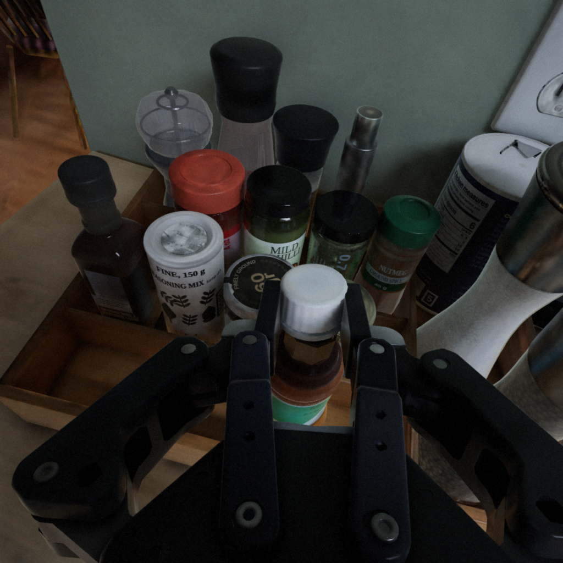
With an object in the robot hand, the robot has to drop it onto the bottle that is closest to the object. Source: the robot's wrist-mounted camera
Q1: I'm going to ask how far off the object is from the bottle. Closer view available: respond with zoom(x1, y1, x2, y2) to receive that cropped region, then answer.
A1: zoom(260, 270, 380, 390)
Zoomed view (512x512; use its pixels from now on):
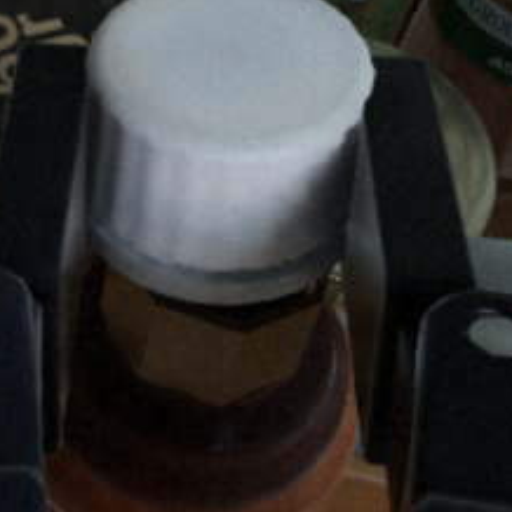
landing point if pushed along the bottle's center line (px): [209, 225]
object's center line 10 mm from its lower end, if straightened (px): [232, 140]
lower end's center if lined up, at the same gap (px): [238, 199]
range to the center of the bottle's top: 17.6 cm
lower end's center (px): [217, 195]
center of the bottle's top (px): [229, 228]

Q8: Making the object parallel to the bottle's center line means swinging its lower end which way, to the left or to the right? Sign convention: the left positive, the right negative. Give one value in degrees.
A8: +7.2
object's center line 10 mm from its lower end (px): [223, 125]

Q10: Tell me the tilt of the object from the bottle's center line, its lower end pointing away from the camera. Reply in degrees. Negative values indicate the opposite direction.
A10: -9.6

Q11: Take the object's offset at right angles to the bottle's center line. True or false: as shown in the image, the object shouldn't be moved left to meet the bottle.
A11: True

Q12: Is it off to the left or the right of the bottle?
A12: left
